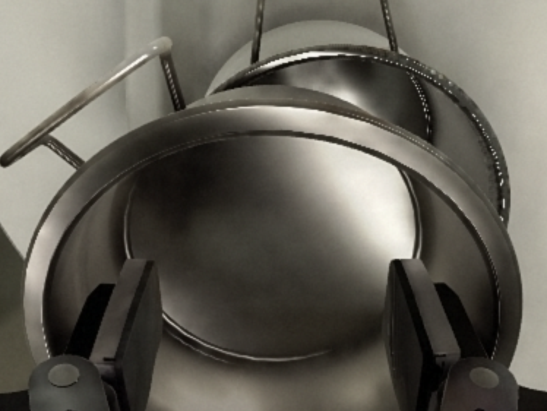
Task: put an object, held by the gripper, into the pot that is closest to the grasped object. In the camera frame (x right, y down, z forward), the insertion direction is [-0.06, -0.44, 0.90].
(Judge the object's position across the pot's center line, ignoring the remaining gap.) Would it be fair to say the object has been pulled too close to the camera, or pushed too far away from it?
pushed

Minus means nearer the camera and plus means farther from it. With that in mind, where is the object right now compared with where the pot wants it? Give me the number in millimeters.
+0.8 mm

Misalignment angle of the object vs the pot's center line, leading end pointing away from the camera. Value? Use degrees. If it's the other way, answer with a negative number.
+1

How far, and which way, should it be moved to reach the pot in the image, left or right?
17.2 mm right

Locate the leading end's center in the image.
(272, 243)

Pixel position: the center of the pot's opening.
(336, 229)

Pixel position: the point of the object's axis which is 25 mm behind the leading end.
(271, 299)

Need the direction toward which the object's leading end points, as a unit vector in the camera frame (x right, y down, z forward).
[-0.05, -0.43, 0.90]

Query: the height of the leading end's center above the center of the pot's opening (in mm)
2.8 mm

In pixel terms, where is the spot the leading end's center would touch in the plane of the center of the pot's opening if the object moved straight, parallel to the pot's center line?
(272, 238)
